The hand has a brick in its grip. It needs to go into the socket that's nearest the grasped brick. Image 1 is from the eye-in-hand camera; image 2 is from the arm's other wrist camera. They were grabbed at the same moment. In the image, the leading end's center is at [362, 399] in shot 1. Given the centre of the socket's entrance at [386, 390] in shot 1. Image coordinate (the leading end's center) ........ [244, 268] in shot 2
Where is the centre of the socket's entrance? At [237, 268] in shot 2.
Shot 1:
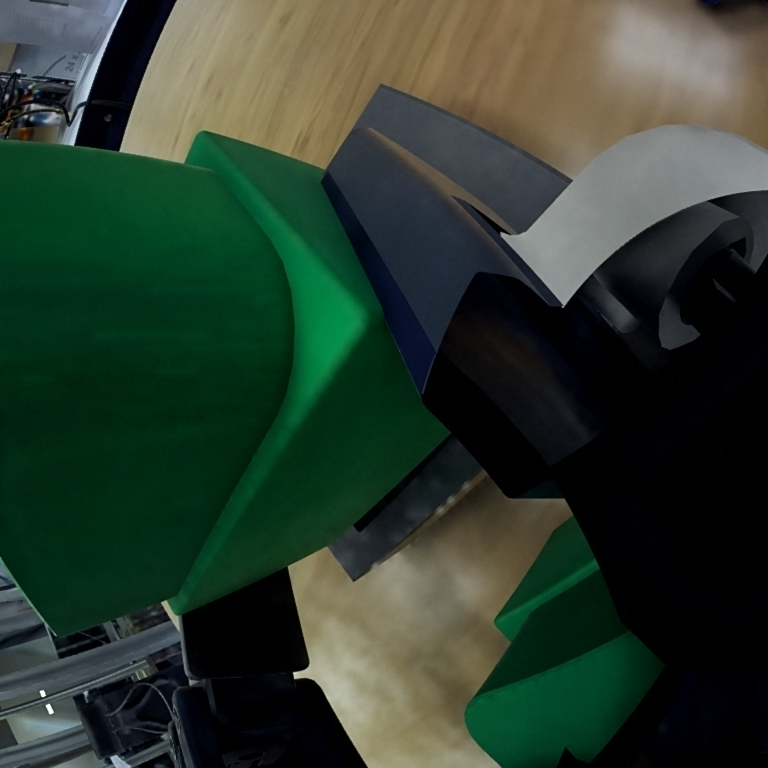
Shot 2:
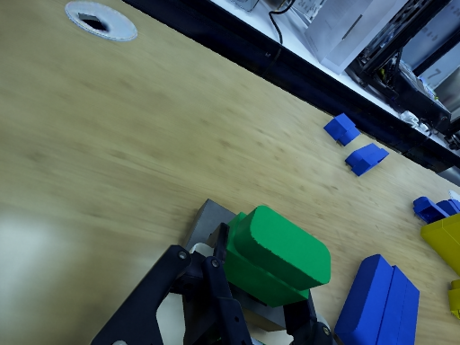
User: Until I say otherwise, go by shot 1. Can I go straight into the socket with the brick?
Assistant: No. Roll the brick 2.9° anticlockwise, as seen from its back end. Move the brick 1 mm toward the top of the picture and 2 mm further from the camera. Then guide it straight in.
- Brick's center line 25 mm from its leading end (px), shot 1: [243, 422]
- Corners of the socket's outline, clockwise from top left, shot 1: [420, 211], [554, 319], [359, 533], [286, 432]
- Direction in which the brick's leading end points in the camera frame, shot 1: [0.61, -0.10, 0.79]
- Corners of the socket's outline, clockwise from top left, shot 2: [210, 232], [273, 267], [266, 307], [195, 269]
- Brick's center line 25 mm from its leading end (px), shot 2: [262, 258]
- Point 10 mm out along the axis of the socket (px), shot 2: [243, 265]
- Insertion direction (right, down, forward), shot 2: [-0.46, 0.56, 0.69]
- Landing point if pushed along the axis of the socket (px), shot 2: [238, 271]
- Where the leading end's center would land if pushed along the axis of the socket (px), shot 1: [395, 392]
